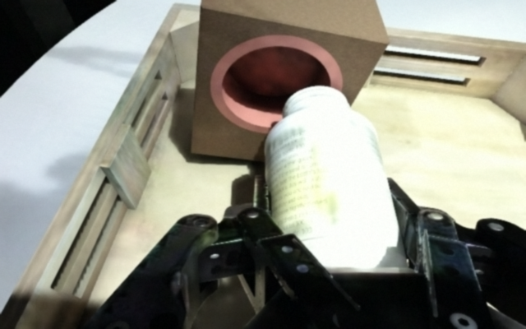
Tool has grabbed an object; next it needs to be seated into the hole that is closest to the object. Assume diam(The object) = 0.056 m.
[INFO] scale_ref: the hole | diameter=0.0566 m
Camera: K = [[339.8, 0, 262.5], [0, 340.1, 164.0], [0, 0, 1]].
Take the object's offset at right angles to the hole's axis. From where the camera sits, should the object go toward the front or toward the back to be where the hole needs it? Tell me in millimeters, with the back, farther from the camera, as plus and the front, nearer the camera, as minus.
-13.8 mm
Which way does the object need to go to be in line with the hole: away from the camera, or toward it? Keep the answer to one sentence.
It needs to go toward the camera.
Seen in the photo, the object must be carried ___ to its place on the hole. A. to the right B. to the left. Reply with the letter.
B
